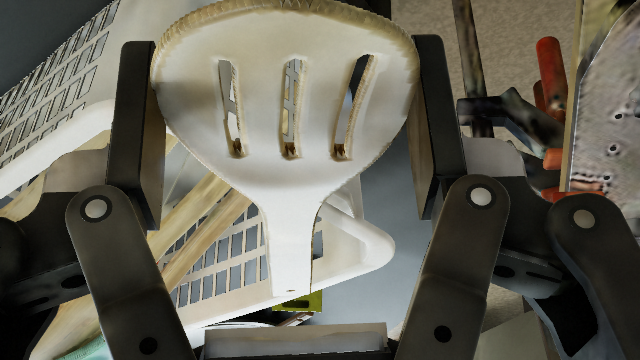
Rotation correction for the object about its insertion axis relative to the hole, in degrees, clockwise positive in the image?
+5
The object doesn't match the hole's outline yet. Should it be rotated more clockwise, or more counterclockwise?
It should be rotated more clockwise.
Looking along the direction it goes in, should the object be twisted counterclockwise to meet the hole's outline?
No.
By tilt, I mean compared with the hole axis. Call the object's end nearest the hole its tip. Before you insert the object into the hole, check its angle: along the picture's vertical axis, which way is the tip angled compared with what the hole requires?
Down
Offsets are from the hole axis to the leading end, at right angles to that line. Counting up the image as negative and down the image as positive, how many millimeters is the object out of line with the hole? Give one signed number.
-6.1 mm
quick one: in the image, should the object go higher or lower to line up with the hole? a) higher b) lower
b
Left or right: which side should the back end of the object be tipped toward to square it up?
Left
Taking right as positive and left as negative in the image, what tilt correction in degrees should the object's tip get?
2°
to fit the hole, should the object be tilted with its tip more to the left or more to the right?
right
